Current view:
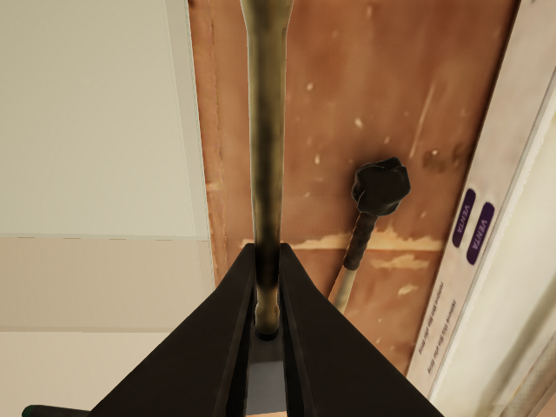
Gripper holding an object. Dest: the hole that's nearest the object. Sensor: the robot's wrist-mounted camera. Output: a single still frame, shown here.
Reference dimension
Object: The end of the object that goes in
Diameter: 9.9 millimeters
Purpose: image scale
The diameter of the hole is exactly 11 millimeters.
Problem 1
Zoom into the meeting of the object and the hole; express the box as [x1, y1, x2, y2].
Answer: [210, 240, 330, 360]
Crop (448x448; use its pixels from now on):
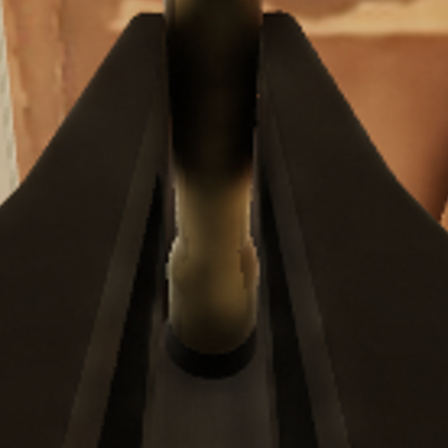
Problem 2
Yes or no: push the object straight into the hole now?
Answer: No. Swing the object's back end 6° to the right and 4° away from the viewer, pivoting on its leading end. Then slide it straight in.
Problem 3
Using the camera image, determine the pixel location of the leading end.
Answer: (213, 318)
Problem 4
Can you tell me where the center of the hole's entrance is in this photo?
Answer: (210, 337)
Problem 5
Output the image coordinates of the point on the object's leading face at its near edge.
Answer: (207, 357)
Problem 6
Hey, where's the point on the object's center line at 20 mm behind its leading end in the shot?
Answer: (213, 199)
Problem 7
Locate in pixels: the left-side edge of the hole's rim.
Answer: (163, 328)
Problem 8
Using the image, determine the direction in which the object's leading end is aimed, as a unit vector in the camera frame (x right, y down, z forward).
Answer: [-0.02, 0.84, 0.54]
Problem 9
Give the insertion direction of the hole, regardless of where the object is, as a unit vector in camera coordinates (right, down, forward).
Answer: [-0.13, 0.87, 0.48]
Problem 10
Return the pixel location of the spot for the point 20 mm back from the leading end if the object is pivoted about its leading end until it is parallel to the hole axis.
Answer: (233, 192)
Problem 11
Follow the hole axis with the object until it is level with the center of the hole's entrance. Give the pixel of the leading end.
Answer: (210, 334)
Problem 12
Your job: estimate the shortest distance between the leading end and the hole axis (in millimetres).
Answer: 0
